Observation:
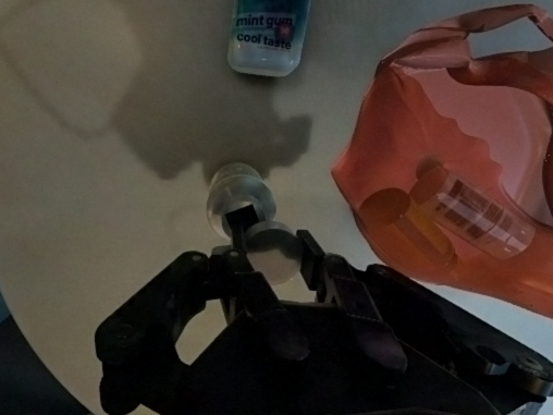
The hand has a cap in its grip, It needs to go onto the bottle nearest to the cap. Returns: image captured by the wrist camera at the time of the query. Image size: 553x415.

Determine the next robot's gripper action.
Shift the cap 11 mm left and 17 mm to the near side. Then guide it straight on.
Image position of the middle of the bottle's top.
(243, 222)
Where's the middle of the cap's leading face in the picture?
(268, 248)
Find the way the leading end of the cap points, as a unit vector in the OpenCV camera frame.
[0.02, -0.27, 0.96]
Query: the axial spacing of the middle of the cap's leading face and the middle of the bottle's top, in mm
15 mm
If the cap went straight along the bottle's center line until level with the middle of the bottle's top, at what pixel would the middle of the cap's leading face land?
(264, 238)
